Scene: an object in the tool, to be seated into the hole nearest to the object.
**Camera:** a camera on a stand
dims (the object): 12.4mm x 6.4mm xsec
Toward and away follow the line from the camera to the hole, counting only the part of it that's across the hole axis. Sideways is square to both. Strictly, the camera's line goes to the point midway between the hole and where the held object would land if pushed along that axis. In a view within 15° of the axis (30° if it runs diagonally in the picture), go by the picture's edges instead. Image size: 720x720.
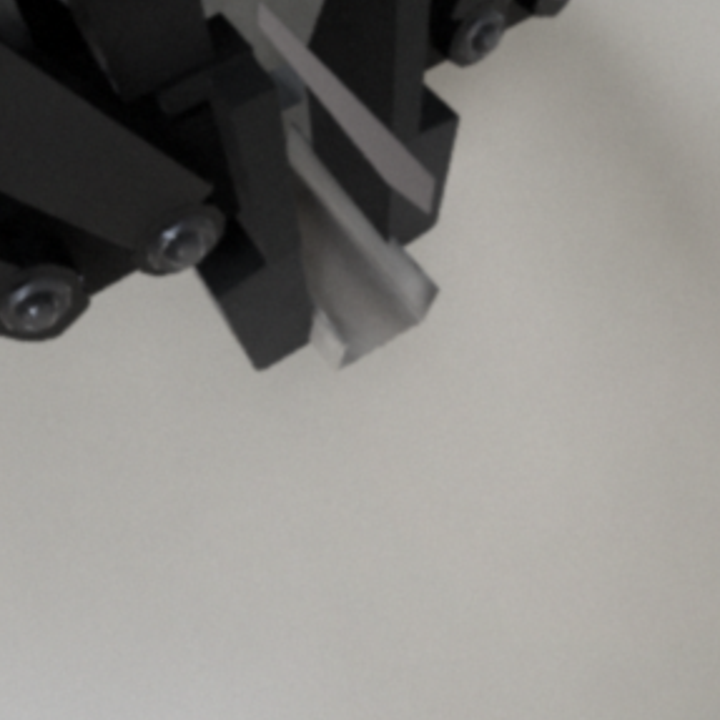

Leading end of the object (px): (247, 157)
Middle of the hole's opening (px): (260, 98)
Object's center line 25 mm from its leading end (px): (371, 313)
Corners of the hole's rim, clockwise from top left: (211, 95), (301, 57), (304, 101), (219, 139)
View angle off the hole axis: 44.0 degrees

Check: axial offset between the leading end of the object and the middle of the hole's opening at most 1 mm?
No
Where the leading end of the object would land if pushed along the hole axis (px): (217, 122)

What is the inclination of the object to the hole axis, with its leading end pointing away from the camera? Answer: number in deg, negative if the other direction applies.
-7.2

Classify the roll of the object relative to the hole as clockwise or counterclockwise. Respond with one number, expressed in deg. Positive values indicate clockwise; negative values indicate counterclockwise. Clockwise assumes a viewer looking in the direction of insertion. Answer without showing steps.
7.3

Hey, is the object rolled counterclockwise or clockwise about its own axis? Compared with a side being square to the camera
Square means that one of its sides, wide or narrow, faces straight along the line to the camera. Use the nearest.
Clockwise

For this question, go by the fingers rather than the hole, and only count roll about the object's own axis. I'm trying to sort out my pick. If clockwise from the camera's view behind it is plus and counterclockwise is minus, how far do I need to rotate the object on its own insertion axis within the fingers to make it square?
-13.2°

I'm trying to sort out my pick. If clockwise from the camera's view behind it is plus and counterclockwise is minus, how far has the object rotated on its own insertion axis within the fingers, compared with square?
13.2°
